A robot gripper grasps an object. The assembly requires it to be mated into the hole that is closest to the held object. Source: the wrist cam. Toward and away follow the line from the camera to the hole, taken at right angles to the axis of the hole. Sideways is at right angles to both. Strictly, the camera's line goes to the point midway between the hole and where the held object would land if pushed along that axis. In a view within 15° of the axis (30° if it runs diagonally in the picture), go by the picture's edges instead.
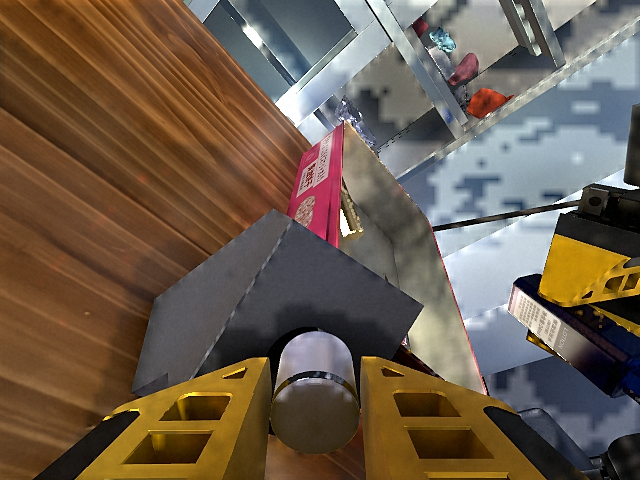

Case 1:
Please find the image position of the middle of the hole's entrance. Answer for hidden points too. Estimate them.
x=300, y=362

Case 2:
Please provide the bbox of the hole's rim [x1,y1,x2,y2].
[262, 326, 334, 396]

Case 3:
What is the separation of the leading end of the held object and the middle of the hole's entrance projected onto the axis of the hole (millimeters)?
9.5 mm

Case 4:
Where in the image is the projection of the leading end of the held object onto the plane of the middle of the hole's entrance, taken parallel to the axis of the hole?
x=304, y=345

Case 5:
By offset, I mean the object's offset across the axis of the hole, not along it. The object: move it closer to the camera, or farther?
Farther

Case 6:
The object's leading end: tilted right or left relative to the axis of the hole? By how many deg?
Right, 22°

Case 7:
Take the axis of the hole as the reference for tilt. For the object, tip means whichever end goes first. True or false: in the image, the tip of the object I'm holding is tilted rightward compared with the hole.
True

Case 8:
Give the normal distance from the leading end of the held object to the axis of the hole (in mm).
6.1 mm
